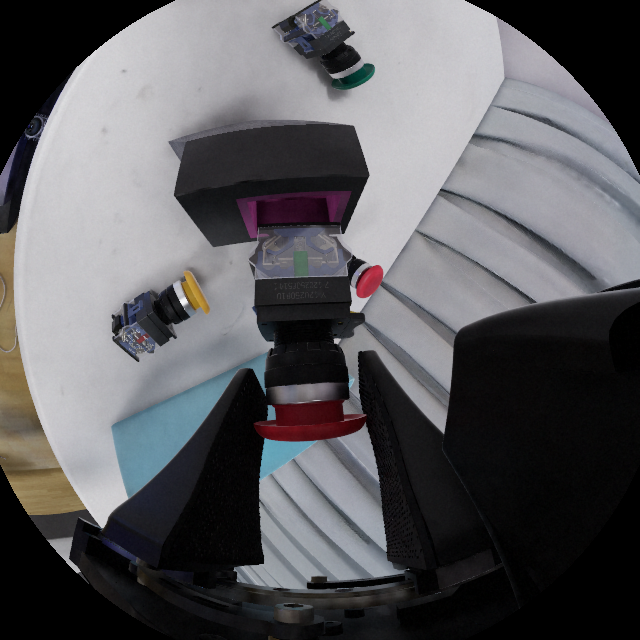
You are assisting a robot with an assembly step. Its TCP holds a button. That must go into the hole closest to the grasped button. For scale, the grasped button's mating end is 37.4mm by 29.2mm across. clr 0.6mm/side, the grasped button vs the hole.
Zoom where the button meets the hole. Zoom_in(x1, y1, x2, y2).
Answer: zoom_in(90, 180, 440, 530)
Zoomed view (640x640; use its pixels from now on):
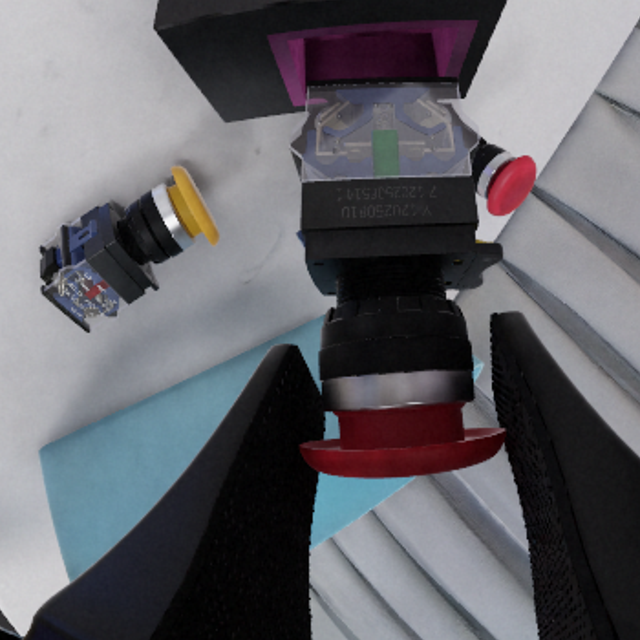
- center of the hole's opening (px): [373, 65]
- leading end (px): [382, 117]
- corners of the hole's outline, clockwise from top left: [286, 40], [459, 27], [440, 88], [305, 100]
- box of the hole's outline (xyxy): [286, 27, 459, 100]
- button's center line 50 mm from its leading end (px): [392, 330]
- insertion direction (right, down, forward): [-0.12, -0.99, 0.10]
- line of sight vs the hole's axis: 59°
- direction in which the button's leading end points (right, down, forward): [-0.07, -0.94, 0.32]
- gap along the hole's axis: 15.2 mm
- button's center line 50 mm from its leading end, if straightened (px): [406, 331]
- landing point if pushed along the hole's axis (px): [376, 63]

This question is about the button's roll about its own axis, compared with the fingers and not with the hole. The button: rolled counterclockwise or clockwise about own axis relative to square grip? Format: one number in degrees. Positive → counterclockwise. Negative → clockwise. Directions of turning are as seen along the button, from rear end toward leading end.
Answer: -11

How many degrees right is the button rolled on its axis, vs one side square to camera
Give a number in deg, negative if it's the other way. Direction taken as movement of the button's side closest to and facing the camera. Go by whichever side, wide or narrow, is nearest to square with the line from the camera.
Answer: +2

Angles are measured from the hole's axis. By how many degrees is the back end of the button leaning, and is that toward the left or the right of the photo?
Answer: 3°, toward the left.

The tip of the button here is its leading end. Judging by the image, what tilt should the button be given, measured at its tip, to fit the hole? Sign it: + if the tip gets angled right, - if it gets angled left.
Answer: -3°

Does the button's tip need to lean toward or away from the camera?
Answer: It needs to lean toward the camera.

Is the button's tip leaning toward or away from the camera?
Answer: It's leaning away from the camera.

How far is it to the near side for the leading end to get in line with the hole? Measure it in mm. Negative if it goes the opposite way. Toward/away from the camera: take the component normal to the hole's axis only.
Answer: -0.7
